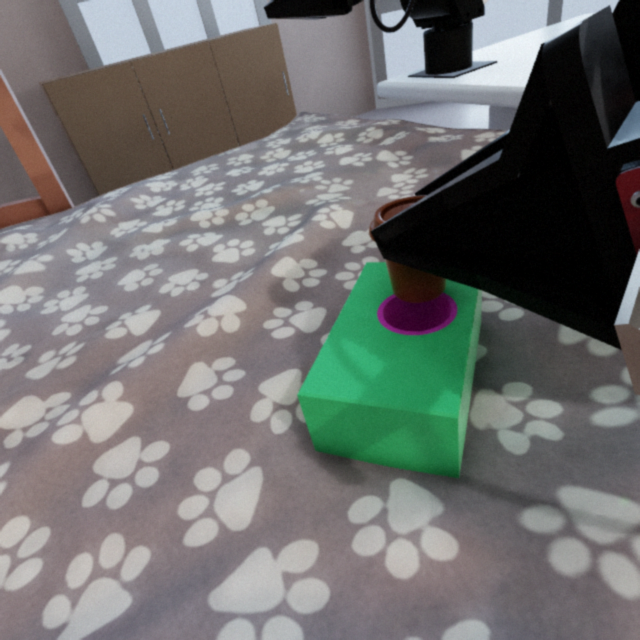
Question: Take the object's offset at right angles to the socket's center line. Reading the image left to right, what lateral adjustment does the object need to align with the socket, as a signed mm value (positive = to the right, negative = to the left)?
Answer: -1.6 mm
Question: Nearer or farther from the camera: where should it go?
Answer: nearer
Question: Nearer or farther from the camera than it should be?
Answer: farther
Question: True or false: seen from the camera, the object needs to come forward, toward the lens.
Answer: True
